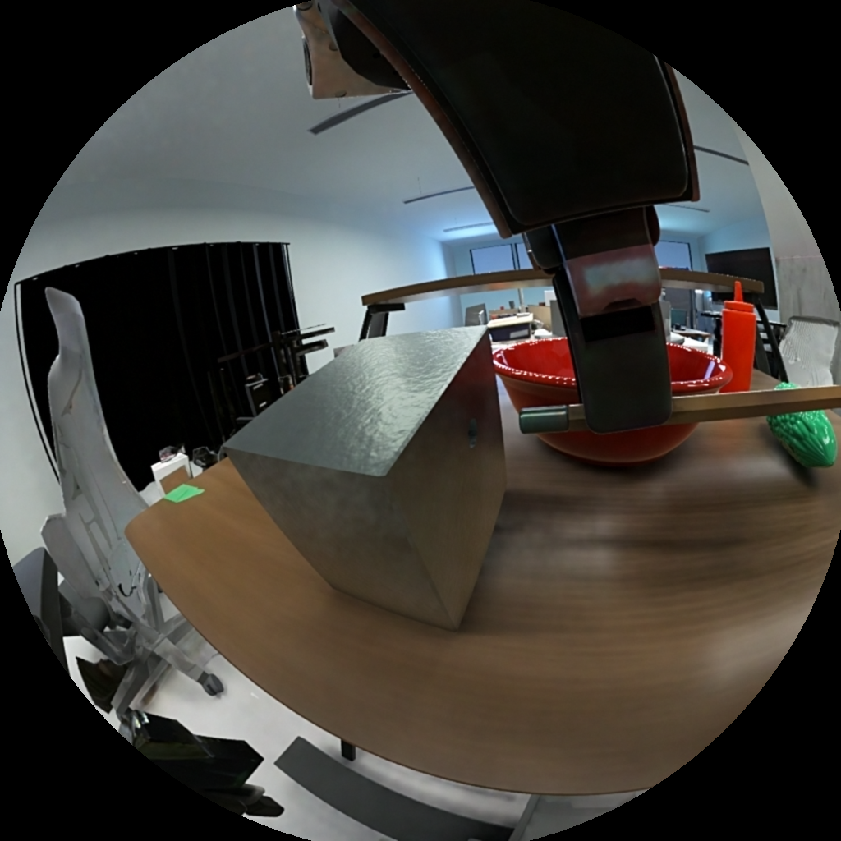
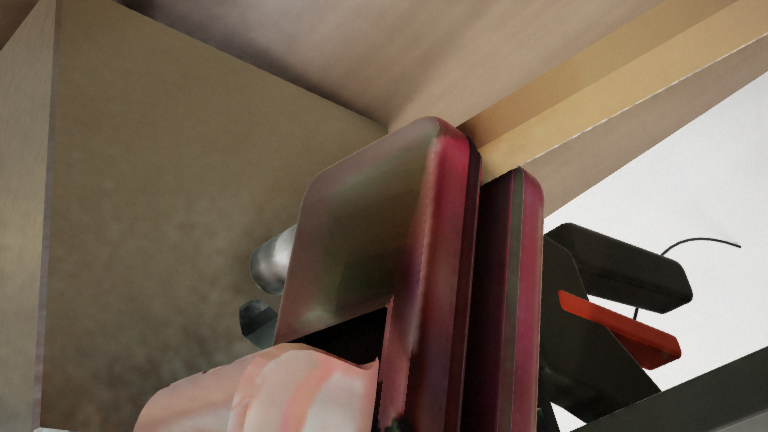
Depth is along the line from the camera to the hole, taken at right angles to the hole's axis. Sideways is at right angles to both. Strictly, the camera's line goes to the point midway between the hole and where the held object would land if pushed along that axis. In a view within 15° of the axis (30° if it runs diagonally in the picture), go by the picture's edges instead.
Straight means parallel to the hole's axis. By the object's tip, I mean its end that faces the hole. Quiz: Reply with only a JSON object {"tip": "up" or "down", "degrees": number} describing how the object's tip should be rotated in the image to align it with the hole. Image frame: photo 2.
{"tip": "down", "degrees": 4}
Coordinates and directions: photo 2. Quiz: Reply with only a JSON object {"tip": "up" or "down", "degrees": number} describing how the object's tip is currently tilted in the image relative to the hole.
{"tip": "up", "degrees": 4}
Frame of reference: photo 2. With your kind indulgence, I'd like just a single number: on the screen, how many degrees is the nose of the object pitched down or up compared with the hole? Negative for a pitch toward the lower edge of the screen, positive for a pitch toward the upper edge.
+4°
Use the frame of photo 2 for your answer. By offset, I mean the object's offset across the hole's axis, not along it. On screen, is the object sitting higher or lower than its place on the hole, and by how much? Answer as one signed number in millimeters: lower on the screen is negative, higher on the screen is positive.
+5.3 mm
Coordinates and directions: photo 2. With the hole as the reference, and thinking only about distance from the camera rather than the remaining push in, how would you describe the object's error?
Closer to the camera than the target
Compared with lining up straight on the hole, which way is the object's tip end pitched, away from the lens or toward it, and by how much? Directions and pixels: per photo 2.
Away from the lens, 4°
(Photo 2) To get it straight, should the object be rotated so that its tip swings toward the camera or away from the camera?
Toward the camera
